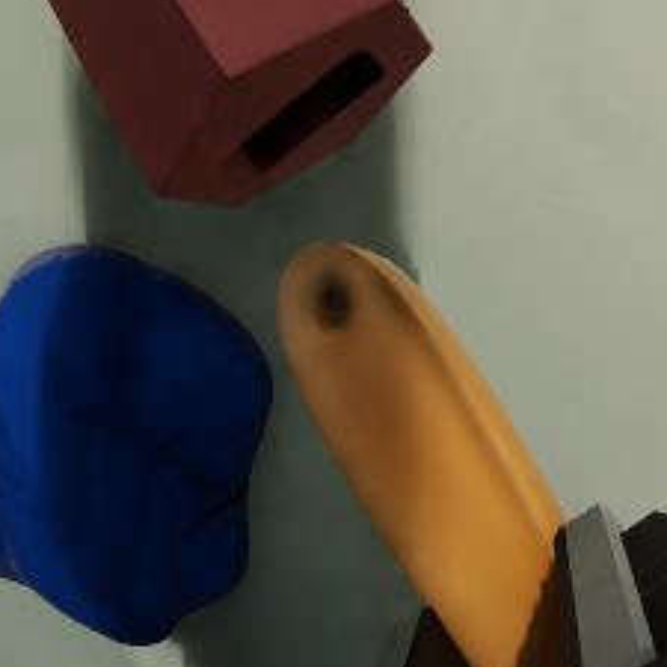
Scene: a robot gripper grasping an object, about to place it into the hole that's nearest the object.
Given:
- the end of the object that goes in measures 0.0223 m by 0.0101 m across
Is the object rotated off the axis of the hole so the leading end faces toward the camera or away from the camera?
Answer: Away
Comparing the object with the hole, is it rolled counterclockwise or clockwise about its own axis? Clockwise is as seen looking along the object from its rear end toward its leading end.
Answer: Counterclockwise
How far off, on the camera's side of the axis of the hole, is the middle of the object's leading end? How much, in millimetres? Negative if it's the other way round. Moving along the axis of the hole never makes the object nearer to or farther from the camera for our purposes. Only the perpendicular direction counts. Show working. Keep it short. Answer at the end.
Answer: Leading end at (311, 255), hole at (305, 117)
Gap along the axis ≈ 18.4 mm
Pushed straight in, it lands at (247, 161)
Its miss has a component of 3.2 px away from the camera
Scale that way ≈ 2.34 px/mm
Offset = 3.2 / 2.34 = 1.4 mm
=> -1.4
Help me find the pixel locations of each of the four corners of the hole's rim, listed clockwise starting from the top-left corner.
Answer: (215, 167), (361, 45), (389, 72), (259, 178)
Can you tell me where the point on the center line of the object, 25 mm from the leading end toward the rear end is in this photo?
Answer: (392, 395)
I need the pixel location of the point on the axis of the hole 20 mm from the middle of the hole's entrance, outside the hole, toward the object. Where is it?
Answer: (378, 219)
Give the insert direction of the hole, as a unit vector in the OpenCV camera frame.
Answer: [-0.58, -0.80, 0.14]
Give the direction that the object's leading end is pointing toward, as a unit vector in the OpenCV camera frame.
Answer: [-0.50, -0.74, 0.44]
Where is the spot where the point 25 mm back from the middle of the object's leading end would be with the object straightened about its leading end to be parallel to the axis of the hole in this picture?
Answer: (407, 393)
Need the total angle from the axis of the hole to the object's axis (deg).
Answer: 18 deg
